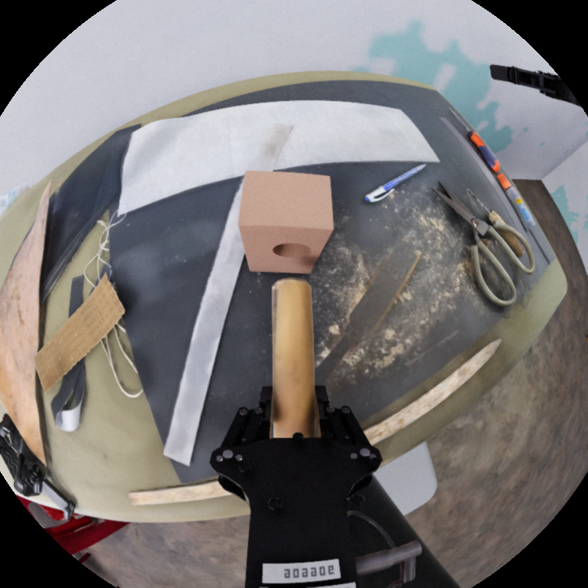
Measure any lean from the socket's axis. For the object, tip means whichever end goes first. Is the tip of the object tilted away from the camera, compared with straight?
Yes
